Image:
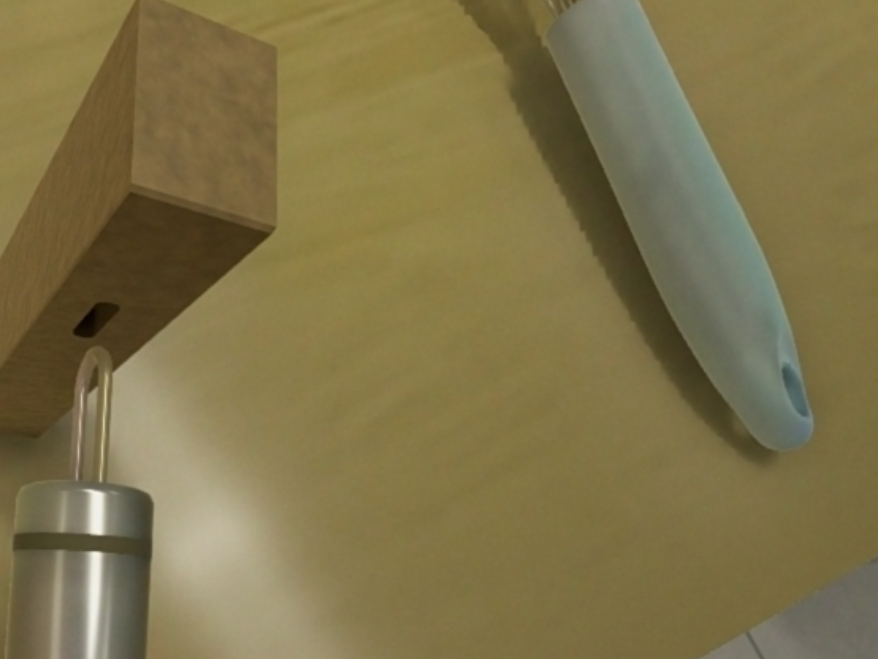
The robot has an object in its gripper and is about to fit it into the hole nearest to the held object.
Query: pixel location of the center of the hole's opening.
[95, 320]

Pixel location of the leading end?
[95, 347]

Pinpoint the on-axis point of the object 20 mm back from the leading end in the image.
[86, 485]

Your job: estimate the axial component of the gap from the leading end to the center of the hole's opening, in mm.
6.2

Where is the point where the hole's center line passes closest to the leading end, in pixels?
[92, 359]

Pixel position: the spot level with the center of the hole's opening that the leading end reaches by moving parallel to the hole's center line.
[97, 308]

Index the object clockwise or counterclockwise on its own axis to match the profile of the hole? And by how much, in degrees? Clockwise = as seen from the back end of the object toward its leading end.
1° counterclockwise

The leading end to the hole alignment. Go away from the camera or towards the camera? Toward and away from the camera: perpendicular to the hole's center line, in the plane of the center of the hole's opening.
away

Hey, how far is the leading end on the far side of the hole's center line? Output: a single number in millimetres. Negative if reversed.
-4.4

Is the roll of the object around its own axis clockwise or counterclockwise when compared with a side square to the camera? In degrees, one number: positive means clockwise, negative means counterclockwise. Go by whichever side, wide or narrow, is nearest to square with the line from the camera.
20

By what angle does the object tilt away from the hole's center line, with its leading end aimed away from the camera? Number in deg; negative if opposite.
-5

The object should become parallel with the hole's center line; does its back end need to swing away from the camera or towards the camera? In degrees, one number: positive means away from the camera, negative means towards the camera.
-5
